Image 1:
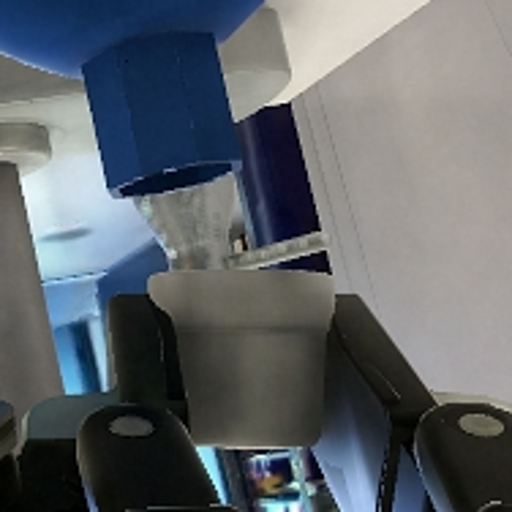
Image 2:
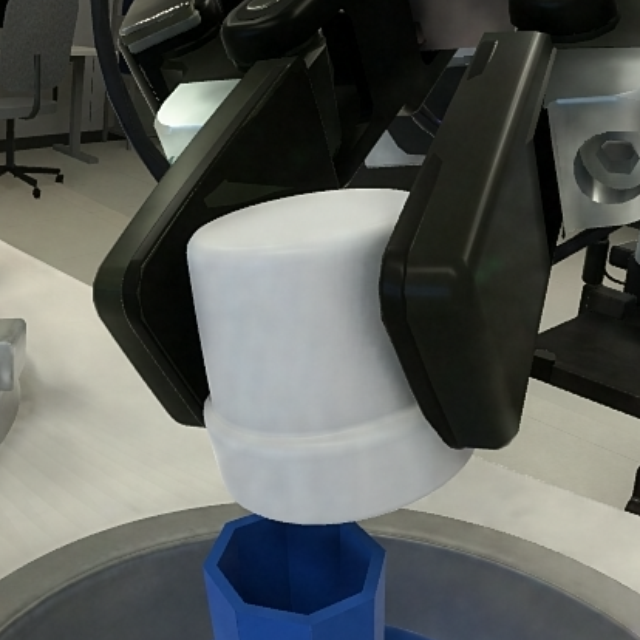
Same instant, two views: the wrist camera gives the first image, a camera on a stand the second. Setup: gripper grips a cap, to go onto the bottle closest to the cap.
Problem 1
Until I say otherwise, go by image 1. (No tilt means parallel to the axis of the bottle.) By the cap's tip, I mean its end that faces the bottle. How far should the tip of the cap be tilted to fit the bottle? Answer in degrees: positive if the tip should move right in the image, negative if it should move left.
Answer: -13°
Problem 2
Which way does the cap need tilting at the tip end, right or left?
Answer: Left
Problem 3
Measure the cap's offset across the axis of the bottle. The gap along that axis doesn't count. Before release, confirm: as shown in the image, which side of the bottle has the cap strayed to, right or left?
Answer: Right
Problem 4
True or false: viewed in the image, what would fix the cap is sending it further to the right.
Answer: False
